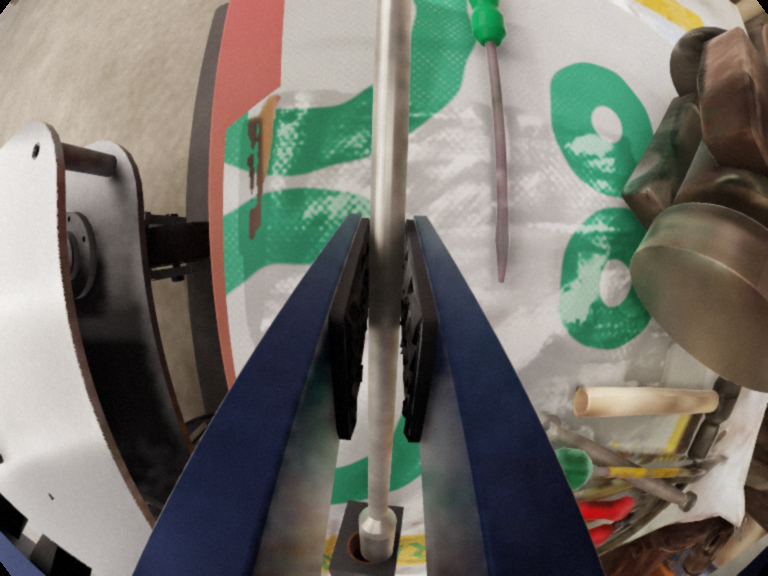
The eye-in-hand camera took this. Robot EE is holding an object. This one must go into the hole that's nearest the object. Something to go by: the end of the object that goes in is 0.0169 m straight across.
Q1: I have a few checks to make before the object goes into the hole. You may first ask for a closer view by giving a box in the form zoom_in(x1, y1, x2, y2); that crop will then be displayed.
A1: zoom_in(310, 466, 420, 576)
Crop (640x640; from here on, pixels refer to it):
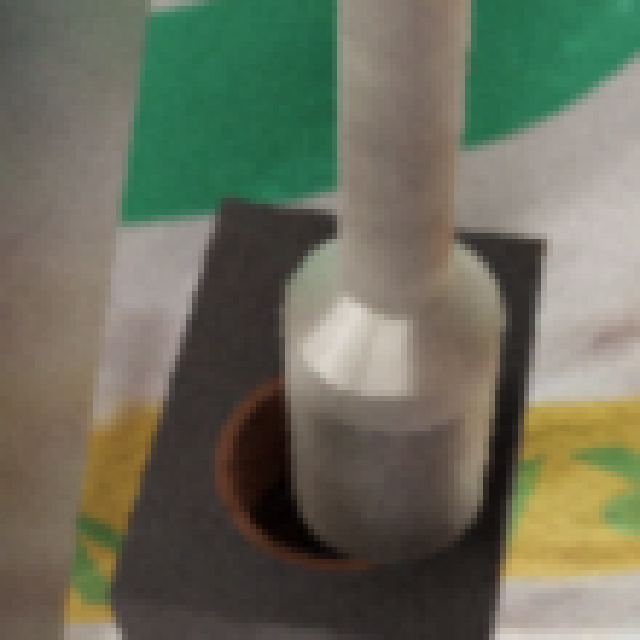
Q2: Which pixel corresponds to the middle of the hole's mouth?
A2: [340, 464]
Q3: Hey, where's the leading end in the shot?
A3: [387, 487]
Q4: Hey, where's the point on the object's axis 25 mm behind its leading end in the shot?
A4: [391, 375]
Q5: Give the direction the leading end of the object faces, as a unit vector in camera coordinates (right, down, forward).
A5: [-0.03, 0.93, 0.36]
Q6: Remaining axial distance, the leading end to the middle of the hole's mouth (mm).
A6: 1.3 mm
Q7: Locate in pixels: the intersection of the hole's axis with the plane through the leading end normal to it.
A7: [340, 459]
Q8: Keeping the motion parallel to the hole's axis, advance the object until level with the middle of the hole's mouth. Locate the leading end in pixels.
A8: [387, 492]
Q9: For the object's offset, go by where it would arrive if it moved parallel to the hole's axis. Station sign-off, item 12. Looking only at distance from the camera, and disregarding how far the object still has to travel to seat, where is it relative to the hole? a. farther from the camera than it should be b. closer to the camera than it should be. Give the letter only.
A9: b
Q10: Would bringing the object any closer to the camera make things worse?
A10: Yes
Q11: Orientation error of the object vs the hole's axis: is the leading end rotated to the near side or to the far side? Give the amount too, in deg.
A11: 1° to the far side
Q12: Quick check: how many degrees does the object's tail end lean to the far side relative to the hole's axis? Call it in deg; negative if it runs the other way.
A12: -1
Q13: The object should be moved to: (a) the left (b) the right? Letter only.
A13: a
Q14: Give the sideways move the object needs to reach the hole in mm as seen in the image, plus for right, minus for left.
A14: -4.1 mm
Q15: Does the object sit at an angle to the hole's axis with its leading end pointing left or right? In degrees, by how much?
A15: 1° left
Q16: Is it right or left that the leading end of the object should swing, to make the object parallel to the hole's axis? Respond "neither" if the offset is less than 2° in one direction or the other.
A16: neither
